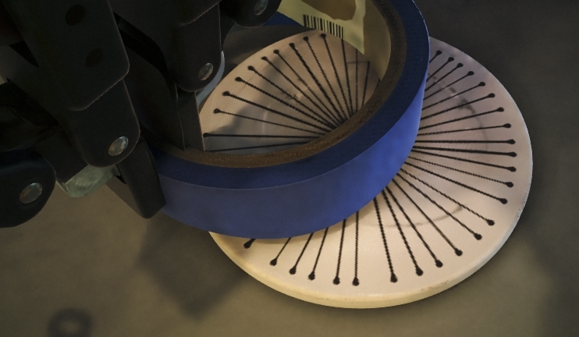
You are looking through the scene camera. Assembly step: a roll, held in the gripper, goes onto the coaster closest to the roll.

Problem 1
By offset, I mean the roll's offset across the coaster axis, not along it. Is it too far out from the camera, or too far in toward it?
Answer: Too far out from the camera, 11.9 mm.
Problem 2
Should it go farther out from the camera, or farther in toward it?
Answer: Farther in toward the camera, 11.9 mm.
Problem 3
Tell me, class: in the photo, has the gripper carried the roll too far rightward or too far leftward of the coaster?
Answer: It has carried it too far leftward.
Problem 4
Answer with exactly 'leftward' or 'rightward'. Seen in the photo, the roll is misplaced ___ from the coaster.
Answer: leftward
